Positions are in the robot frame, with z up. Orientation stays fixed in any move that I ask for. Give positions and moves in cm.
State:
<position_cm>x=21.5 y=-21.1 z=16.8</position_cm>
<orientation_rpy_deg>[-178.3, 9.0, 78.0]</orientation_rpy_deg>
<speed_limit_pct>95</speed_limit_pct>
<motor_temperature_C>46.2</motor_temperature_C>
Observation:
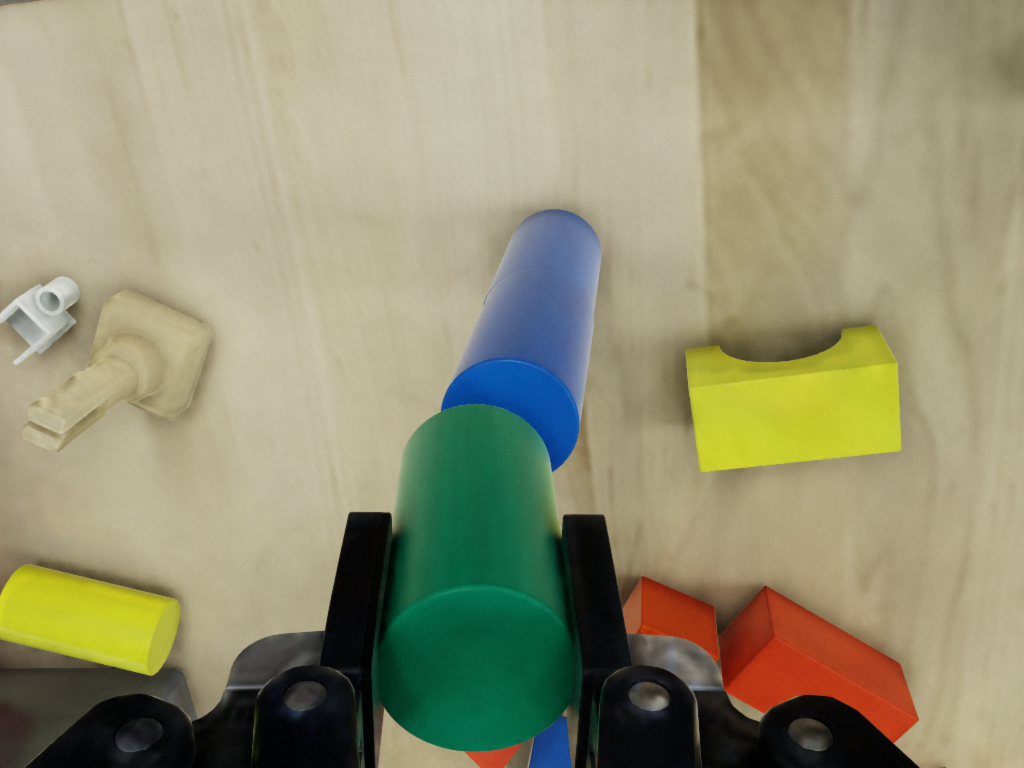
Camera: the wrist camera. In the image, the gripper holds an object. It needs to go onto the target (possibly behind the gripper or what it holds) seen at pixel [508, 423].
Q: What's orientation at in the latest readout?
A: [-178.3, 9.0, 78.0]
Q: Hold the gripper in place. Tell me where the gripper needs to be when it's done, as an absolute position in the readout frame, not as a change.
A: x=21.5 y=-21.1 z=16.8
